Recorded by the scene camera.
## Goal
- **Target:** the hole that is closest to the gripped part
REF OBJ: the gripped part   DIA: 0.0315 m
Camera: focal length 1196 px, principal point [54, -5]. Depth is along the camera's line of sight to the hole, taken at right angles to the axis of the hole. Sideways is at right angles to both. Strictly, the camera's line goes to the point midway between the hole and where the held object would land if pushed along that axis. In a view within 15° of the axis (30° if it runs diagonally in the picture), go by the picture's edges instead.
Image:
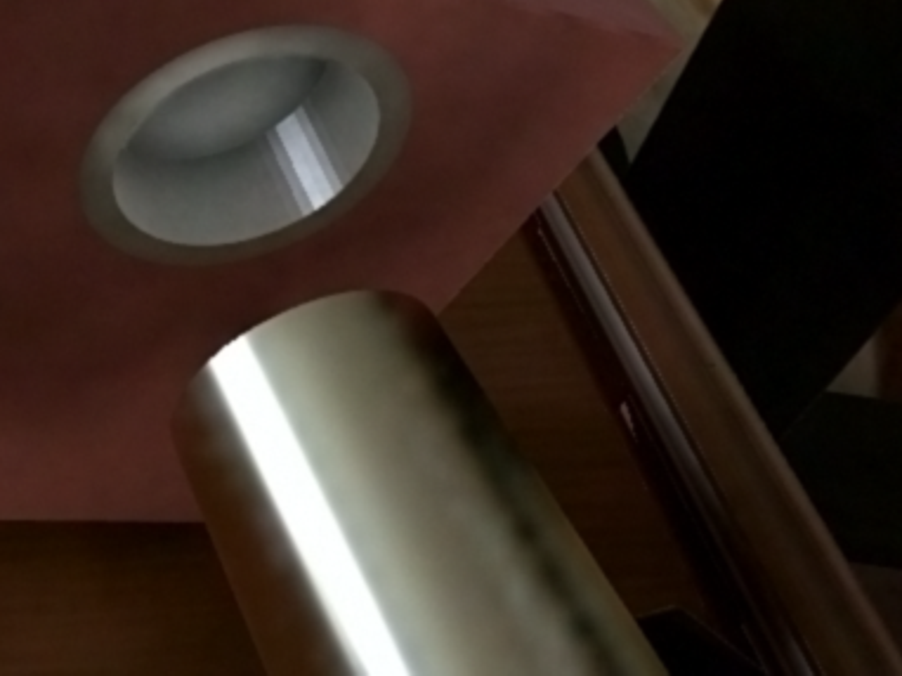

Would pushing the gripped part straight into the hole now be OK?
No. Tilt the gripped part's tail end 5.2 deg left, pivoting on its leading end. Shift the gripped part 4 mm right and 9 mm to the near side. Then push it straight in.
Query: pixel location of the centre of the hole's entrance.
[247, 155]
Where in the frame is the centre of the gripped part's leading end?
[305, 386]
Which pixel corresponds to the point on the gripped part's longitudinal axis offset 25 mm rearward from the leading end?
[425, 613]
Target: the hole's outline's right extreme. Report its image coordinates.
[377, 102]
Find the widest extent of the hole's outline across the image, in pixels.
278 px
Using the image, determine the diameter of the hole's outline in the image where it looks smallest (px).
173 px
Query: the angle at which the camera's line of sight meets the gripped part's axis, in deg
63.2 deg
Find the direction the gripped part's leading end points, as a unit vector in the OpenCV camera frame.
[-0.29, -0.60, 0.74]
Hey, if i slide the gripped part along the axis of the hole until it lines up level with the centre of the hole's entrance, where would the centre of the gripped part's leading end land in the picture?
[233, 211]
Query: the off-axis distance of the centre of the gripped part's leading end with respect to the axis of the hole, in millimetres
10 mm
